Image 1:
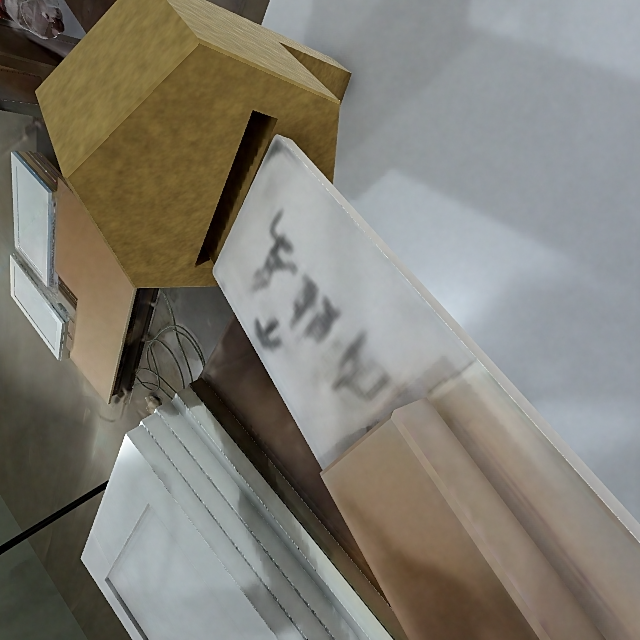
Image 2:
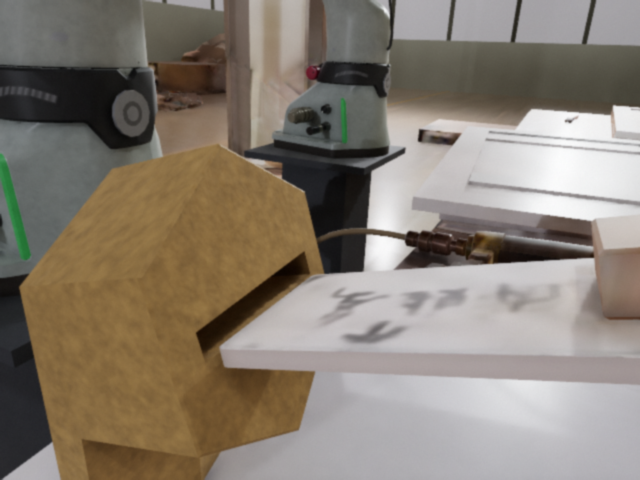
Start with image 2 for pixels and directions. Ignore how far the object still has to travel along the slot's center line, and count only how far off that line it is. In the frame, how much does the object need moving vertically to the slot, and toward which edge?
4.9 mm, toward the top edge
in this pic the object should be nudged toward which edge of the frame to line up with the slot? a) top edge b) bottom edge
a
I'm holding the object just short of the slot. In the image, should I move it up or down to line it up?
up
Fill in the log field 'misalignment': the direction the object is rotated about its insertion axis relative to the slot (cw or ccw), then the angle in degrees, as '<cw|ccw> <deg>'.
cw 3
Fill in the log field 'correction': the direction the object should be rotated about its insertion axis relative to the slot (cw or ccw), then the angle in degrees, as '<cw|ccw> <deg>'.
ccw 3
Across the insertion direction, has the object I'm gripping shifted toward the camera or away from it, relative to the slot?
It has shifted away from the camera.
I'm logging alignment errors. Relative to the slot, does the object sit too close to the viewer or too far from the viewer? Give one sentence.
It sits too far from the viewer.
